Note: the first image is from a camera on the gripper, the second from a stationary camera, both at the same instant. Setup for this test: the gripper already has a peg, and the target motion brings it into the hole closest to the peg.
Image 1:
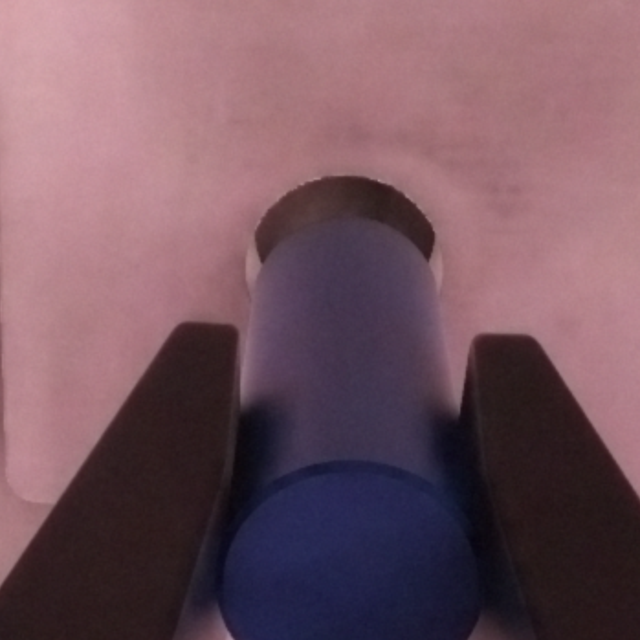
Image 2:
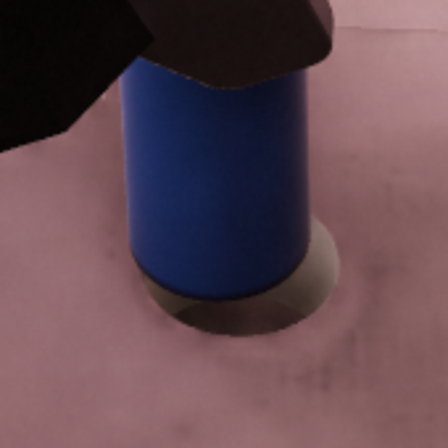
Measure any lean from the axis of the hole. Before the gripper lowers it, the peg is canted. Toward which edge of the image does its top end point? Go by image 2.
Left

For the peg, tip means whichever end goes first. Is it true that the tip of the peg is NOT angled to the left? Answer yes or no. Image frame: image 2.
yes
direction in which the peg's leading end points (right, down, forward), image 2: [0.01, 0.68, 0.73]
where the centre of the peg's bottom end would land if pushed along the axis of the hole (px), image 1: [345, 292]

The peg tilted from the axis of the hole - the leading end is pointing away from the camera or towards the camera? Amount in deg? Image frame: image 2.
away, 1 degree

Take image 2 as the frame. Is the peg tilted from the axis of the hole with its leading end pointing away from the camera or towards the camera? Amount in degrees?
away, 1 degree
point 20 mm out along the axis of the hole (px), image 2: [241, 102]
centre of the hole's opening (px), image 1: [344, 272]
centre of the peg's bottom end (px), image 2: [219, 238]
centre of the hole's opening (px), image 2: [240, 262]
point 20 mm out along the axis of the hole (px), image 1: [342, 348]
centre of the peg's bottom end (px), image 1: [345, 303]
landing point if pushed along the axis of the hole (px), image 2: [219, 263]
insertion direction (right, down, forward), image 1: [0.05, -0.37, 0.93]
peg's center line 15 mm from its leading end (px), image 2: [215, 119]
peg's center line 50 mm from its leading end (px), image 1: [350, 586]
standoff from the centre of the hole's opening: 0.33 cm

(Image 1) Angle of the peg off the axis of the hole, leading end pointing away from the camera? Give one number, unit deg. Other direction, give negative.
-2

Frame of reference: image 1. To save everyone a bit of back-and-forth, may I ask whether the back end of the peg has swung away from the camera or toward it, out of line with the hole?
Away
